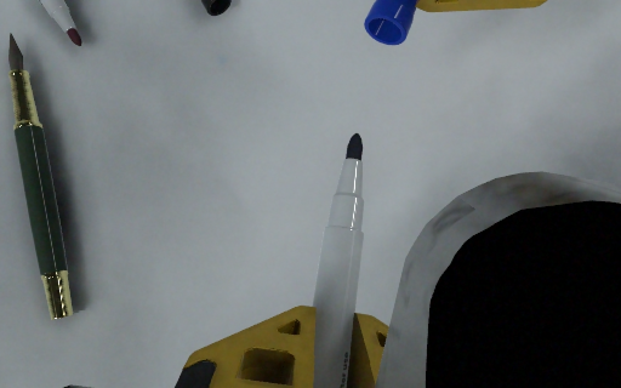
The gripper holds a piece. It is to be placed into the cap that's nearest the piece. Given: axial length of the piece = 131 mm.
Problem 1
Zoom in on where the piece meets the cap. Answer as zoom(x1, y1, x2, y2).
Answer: zoom(230, 0, 500, 270)
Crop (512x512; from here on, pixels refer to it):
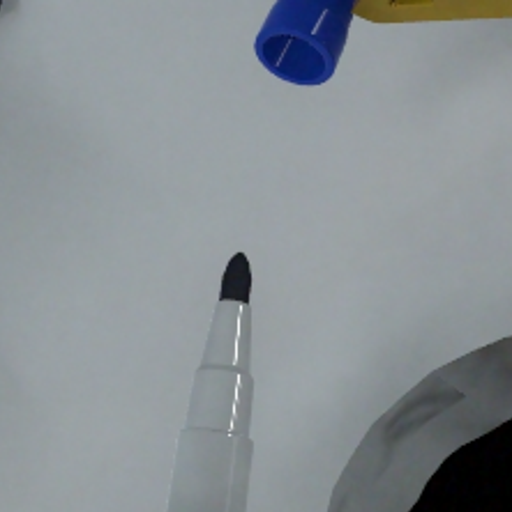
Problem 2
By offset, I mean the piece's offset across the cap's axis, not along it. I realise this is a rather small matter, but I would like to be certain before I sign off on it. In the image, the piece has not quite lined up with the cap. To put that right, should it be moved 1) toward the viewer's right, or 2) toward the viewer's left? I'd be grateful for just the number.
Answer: 2
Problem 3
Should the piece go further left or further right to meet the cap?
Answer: left
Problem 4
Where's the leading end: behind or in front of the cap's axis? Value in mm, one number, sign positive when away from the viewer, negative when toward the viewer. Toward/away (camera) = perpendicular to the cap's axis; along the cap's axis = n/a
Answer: 1
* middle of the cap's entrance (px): (293, 58)
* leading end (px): (240, 253)
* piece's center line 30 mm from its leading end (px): (215, 442)
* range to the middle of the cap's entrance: 14.4 cm
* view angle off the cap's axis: 56°
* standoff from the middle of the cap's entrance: 34 mm
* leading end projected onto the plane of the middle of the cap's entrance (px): (319, 75)
